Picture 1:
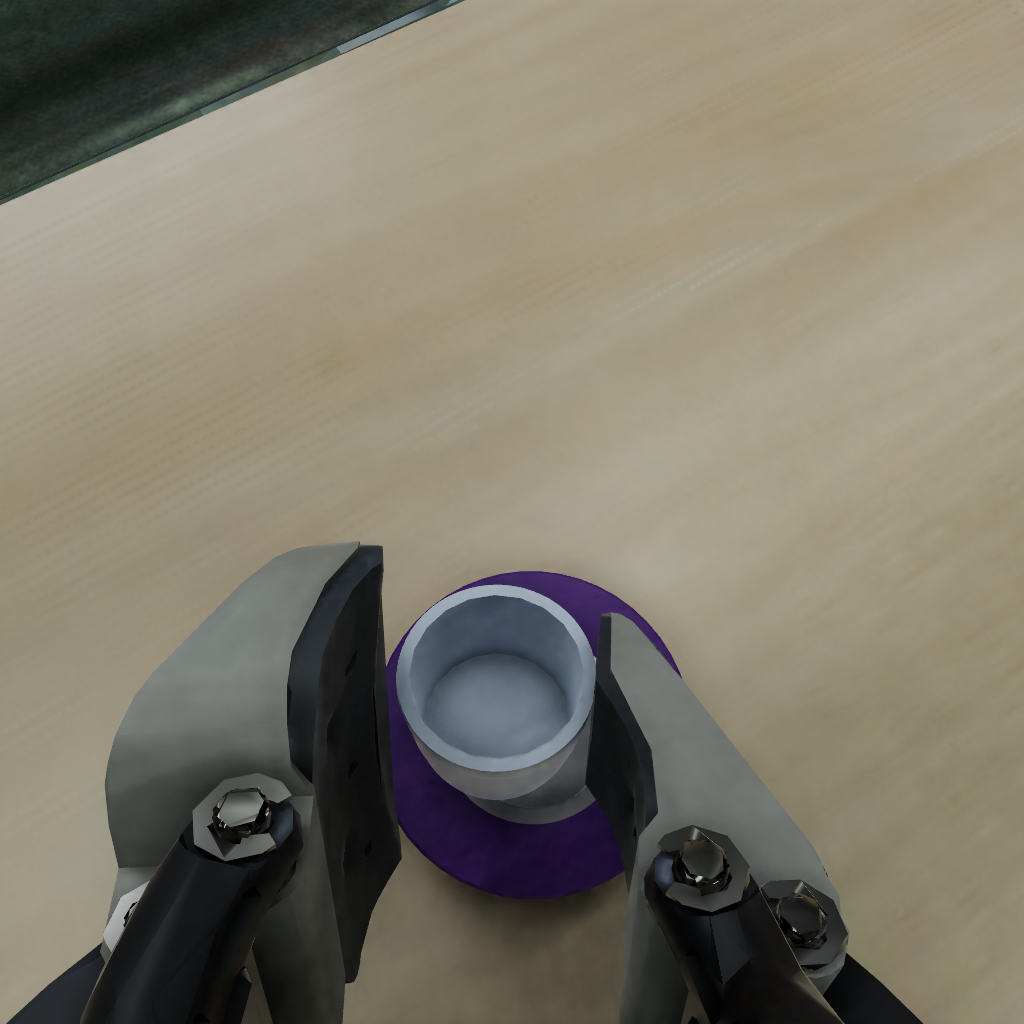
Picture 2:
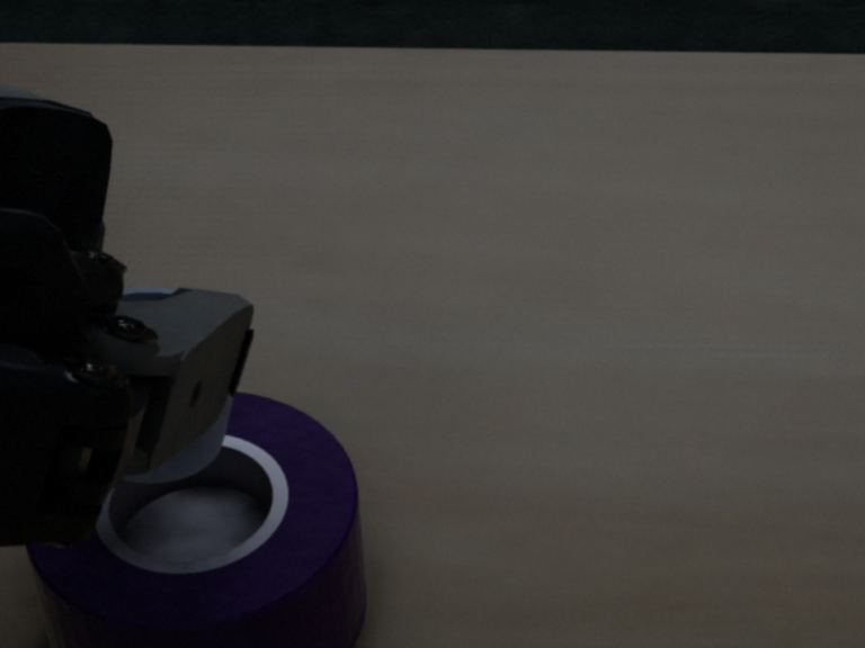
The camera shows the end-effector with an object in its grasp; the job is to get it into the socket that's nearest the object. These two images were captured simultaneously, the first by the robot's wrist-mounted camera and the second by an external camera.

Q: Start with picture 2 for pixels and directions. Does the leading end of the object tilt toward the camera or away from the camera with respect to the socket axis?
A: toward
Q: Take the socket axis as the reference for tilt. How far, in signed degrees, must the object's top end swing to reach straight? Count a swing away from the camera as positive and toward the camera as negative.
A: -8.8°
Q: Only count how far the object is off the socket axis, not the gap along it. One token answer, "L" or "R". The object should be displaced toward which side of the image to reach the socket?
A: R
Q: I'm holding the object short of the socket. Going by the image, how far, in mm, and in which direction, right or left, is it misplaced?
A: 5 mm, left
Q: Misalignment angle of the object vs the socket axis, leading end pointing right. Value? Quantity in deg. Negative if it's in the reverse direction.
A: -10.0
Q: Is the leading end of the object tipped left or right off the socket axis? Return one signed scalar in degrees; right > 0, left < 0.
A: -10.0
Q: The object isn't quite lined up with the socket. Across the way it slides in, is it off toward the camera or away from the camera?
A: away
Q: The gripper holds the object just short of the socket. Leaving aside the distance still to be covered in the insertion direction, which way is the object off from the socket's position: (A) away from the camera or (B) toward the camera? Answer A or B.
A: A
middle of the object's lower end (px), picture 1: (496, 726)
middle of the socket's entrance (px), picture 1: (532, 724)
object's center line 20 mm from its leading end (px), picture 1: (496, 679)
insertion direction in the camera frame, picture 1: [-0.01, 0.34, 0.94]
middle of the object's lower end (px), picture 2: (148, 444)
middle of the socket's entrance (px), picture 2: (190, 500)
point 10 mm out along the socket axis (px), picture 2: (184, 459)
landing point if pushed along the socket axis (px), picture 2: (157, 491)
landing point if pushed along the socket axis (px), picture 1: (496, 733)
